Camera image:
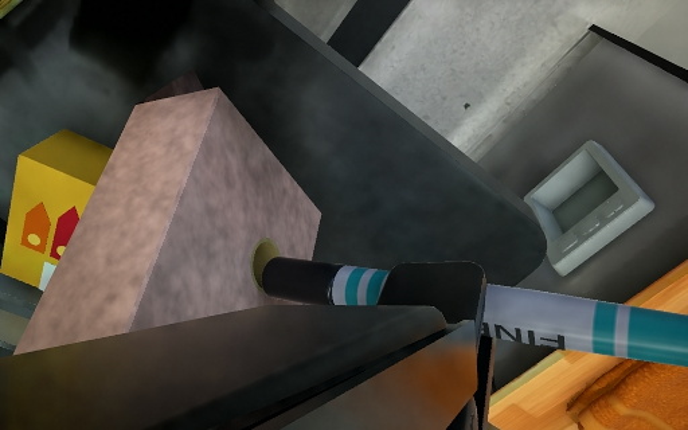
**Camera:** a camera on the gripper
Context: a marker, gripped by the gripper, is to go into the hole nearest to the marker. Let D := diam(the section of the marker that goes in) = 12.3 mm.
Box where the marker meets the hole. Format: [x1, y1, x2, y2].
[200, 170, 420, 390]
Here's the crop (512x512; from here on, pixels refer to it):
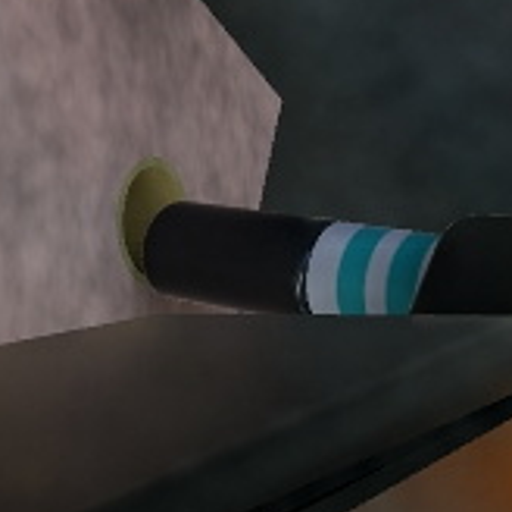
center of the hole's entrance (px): (154, 221)
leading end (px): (168, 247)
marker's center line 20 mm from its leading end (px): (294, 267)
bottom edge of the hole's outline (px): (155, 278)
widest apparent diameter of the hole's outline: 112 px
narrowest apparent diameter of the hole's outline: 61 px
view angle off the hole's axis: 57°
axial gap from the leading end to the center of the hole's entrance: 5 mm
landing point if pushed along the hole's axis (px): (135, 248)
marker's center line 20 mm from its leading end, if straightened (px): (309, 245)
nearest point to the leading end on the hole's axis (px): (187, 220)

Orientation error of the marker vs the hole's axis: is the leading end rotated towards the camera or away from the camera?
away

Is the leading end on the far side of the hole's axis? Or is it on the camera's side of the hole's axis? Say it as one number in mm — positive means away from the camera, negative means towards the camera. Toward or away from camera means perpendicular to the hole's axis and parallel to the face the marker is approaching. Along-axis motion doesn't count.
-5

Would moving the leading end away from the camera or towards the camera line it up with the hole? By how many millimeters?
5 mm away
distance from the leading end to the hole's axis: 6 mm
